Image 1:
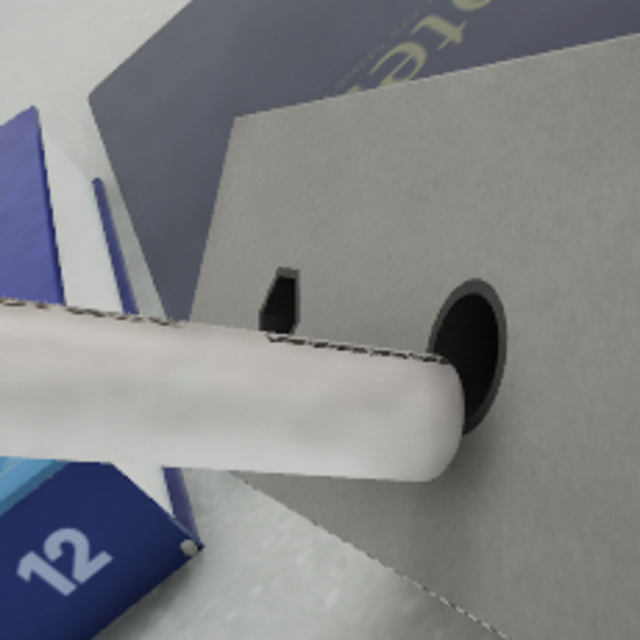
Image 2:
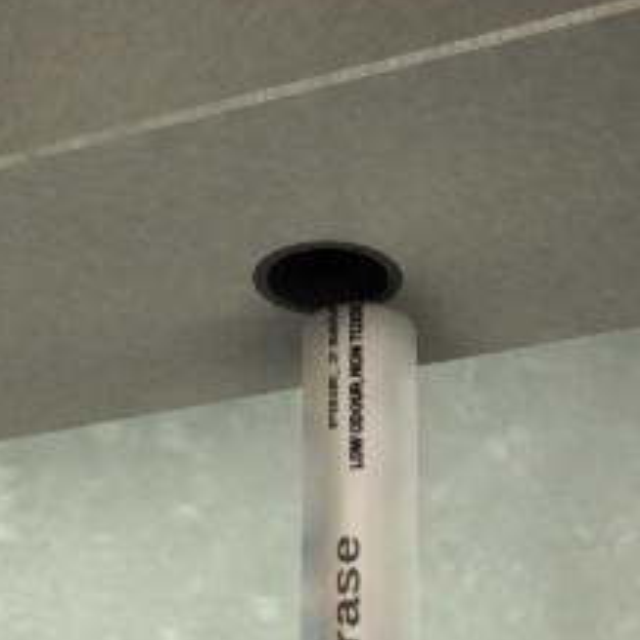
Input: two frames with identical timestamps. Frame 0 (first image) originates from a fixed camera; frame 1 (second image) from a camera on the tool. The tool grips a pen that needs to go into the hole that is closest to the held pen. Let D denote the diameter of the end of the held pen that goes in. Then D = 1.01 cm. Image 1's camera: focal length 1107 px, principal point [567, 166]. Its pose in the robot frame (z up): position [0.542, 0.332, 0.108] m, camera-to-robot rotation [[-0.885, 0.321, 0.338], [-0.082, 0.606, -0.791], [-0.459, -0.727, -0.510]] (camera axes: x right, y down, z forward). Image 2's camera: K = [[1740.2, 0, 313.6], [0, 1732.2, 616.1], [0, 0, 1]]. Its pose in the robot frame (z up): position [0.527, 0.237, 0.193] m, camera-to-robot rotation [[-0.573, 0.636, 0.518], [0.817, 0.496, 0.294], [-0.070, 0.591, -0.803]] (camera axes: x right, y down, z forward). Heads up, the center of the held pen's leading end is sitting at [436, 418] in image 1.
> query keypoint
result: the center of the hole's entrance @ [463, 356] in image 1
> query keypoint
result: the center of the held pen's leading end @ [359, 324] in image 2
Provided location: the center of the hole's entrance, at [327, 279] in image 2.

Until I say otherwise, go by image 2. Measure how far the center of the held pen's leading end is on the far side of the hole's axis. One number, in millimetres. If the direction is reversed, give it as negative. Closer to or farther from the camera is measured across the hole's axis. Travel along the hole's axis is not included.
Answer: 5

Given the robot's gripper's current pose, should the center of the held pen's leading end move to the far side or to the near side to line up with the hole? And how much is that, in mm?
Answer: Near side, 5 mm

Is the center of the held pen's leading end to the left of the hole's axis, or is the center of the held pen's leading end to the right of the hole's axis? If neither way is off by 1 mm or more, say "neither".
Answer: Right

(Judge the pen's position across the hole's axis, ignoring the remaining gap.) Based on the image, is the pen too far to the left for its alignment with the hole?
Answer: No
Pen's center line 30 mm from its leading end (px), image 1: [49, 380]
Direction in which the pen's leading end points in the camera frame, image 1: [0.80, 0.21, 0.56]
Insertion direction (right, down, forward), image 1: [0.80, 0.23, 0.55]
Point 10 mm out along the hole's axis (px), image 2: [326, 381]
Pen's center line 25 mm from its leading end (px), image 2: [359, 585]
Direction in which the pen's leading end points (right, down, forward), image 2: [0.01, -0.95, 0.30]
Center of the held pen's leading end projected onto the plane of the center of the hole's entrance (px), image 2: [359, 304]
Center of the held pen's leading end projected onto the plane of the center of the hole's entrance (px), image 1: [457, 420]

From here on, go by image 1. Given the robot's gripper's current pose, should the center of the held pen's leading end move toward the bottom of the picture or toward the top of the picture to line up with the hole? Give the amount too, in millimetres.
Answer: Up, 5 mm

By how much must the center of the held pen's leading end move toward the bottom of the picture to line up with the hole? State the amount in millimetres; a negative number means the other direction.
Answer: -5
